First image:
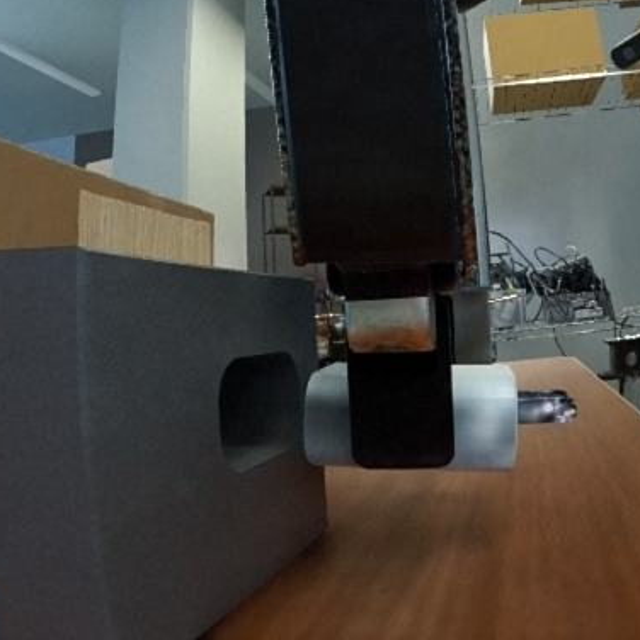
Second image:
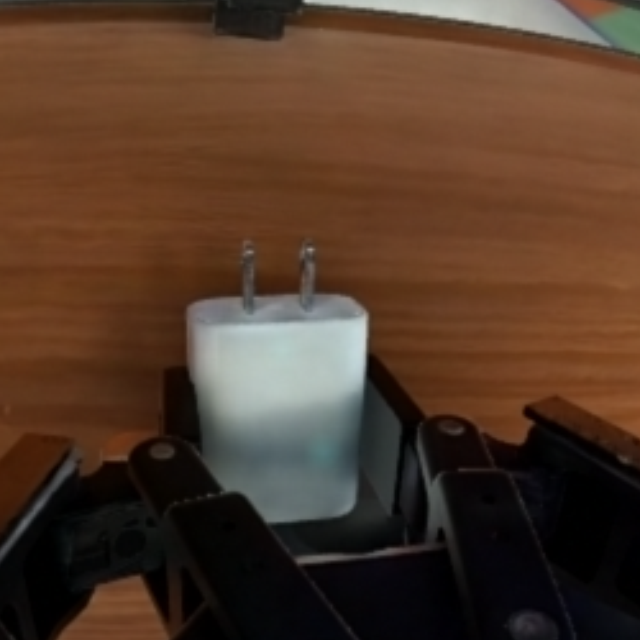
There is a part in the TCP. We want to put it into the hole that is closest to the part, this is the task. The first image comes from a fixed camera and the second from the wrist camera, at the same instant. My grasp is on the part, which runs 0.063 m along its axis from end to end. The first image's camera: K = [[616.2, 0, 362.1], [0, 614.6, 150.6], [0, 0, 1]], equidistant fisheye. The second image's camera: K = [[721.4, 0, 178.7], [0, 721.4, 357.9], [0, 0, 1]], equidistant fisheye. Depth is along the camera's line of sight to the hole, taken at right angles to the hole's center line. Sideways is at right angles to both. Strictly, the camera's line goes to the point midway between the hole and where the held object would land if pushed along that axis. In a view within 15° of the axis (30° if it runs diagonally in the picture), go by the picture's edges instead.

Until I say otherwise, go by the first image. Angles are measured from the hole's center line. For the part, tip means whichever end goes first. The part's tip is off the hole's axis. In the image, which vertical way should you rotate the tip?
Down
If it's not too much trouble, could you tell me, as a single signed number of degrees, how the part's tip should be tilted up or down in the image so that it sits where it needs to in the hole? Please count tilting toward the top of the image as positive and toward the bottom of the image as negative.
-3°
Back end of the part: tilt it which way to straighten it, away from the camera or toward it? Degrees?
Toward the camera, 8°
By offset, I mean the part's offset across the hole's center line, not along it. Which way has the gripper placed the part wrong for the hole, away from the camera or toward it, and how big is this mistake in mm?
Away from the camera, 24.7 mm.
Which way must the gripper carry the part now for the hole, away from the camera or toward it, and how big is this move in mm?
Toward the camera, 24.7 mm.
